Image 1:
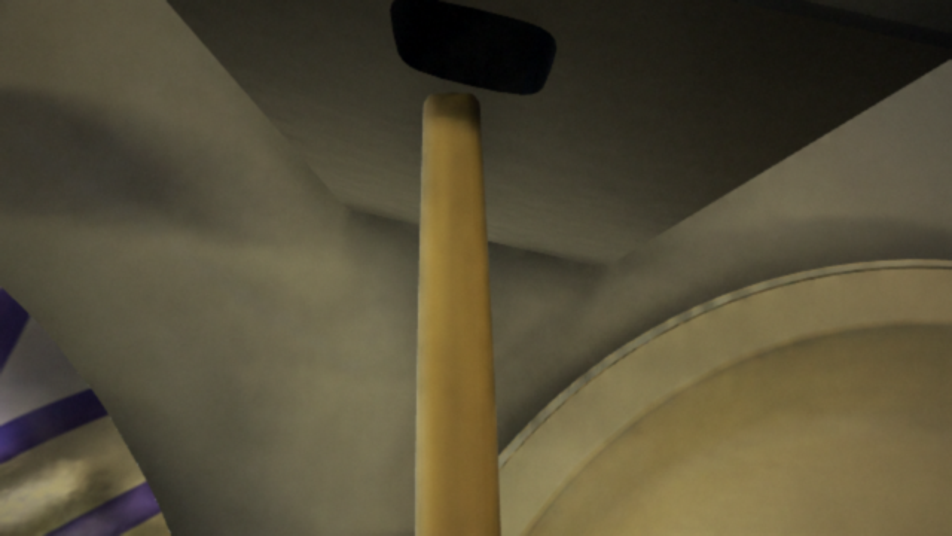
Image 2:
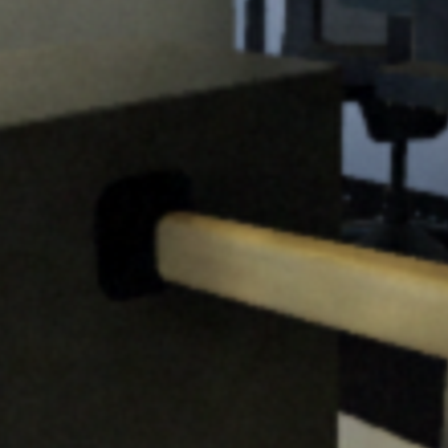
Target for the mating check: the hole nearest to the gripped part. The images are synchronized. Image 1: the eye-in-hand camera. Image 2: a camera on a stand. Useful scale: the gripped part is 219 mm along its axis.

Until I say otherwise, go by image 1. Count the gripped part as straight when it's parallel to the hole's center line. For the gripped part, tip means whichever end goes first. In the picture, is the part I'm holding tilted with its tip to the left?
Yes

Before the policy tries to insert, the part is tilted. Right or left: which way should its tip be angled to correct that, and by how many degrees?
Right, 14 degrees

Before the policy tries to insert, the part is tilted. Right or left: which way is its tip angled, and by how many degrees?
Left, 14 degrees
